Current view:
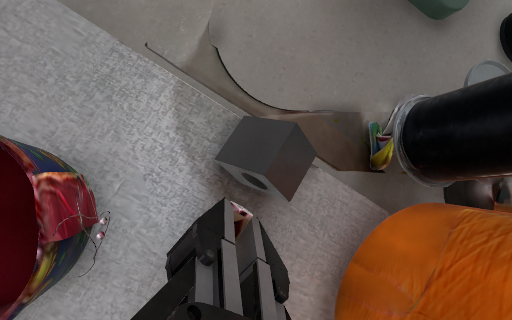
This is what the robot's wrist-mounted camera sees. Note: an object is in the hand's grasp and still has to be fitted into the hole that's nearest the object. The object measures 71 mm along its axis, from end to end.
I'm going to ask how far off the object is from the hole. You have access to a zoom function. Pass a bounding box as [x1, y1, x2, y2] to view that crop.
[220, 150, 320, 250]
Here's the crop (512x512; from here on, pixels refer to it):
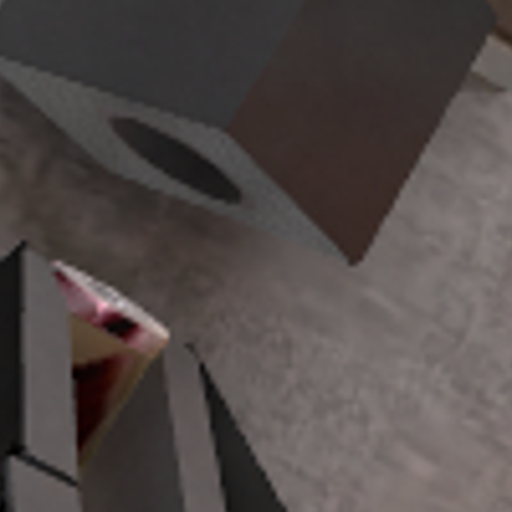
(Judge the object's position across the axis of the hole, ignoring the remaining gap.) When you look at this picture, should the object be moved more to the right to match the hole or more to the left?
left
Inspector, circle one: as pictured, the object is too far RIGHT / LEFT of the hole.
Right
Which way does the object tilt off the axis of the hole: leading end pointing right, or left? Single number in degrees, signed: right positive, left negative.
0
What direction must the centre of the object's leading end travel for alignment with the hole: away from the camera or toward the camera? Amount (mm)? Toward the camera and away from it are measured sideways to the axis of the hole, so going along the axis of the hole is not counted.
Hard to tell from this view: somewhere between 0.0 mm and 13.0 mm away. A closer look or another angle would help.
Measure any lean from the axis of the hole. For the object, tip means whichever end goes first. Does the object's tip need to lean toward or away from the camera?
It needs to lean away from the camera.
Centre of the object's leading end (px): [109, 294]
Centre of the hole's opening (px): [174, 159]
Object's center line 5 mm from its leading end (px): [86, 329]
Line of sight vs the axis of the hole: 78°
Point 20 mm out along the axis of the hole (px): [90, 296]
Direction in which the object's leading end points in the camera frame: [0.53, -0.85, 0.08]
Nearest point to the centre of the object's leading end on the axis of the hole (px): [94, 289]
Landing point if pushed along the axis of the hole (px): [190, 162]
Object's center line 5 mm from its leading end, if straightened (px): [86, 330]
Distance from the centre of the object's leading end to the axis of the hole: 4.0 mm
